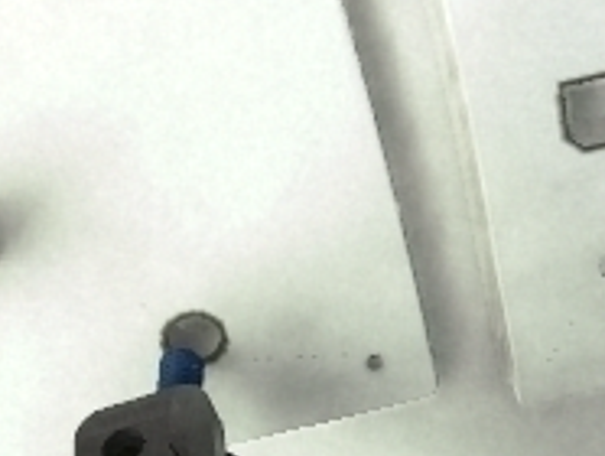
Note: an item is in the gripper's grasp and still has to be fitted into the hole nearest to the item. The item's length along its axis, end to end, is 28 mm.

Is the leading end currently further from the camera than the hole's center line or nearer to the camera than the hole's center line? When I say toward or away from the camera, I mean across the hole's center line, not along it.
Further
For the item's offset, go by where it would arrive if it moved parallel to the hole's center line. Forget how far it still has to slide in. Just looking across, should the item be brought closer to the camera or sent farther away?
closer
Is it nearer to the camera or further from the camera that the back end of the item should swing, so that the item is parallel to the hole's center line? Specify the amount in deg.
Can't tell exactly from this view: probably between 24.0° nearer and 7.0° further. A closer look or another angle would help.
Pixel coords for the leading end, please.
[182, 361]
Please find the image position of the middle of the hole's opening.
[194, 340]
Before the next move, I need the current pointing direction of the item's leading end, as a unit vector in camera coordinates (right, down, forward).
[0.06, -0.77, 0.64]
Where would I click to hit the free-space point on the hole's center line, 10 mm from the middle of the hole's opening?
[191, 372]
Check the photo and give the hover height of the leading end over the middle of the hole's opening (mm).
2.3
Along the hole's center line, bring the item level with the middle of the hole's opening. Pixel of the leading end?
[183, 354]
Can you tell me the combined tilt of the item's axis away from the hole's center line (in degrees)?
14.9
